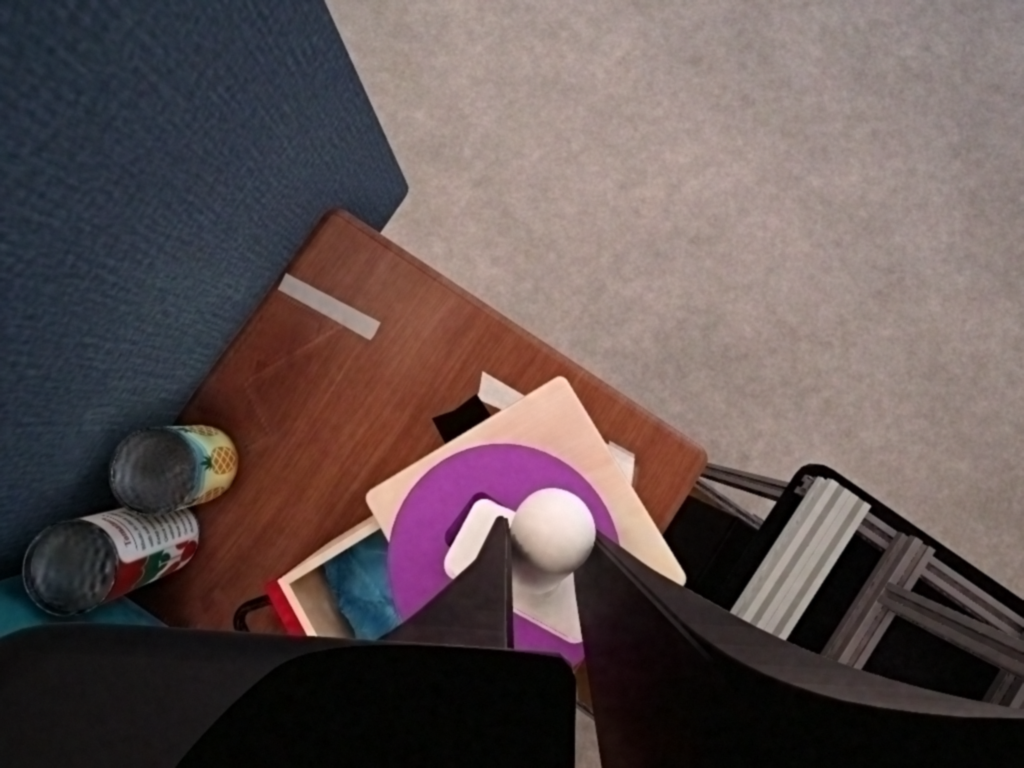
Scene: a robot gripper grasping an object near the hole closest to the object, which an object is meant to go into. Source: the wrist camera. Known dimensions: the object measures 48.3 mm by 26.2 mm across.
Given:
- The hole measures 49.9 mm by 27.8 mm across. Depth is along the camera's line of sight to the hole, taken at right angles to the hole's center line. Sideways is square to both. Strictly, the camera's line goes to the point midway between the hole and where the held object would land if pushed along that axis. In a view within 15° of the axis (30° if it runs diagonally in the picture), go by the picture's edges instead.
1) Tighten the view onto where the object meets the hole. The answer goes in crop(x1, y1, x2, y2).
crop(340, 348, 760, 768)
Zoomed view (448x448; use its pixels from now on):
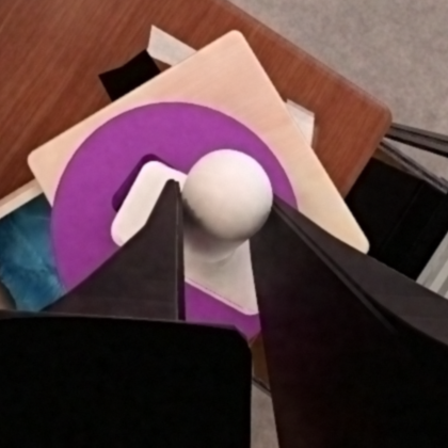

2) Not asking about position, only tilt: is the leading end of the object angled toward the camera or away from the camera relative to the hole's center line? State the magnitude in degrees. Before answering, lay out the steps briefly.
Leading end at [198, 235]
50 mm back along its center line: [232, 188]
If it were straight, that would be at [233, 177]
The difference has a component of 9.9 px toward the camera
At about 4.33 px/mm, that's 9.9 / 4.33 = 2.3 mm
Its rear end leans asin(2.3 / 50) = 3° that way, so its leading end points away from the camera
So: Away, 3°

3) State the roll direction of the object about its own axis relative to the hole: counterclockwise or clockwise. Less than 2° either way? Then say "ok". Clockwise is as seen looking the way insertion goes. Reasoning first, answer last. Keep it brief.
Across its leading end, its midline runs from [127, 198] to [272, 274]
Matched to the hole, that would run from [133, 189] to [267, 285]
So it's rolled about 8° counterclockwise
So: Counterclockwise

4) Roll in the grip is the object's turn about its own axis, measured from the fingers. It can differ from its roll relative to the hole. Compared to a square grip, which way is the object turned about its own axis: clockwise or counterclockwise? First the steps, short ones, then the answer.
Across its leading end, its midline runs from [127, 198] to [272, 274]
Square in the fingers, that would run from [117, 229] to [276, 242]
So it's rolled about 22° clockwise
So: Clockwise

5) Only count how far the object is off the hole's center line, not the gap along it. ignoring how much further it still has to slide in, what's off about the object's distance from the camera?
it's too close

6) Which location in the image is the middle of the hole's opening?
[179, 212]

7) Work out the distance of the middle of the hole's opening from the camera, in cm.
20.3 cm

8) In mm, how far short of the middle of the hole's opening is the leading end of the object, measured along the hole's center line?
41.3 mm

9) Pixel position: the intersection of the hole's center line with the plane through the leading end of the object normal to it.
[195, 174]

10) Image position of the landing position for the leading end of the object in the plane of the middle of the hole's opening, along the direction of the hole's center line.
[180, 264]
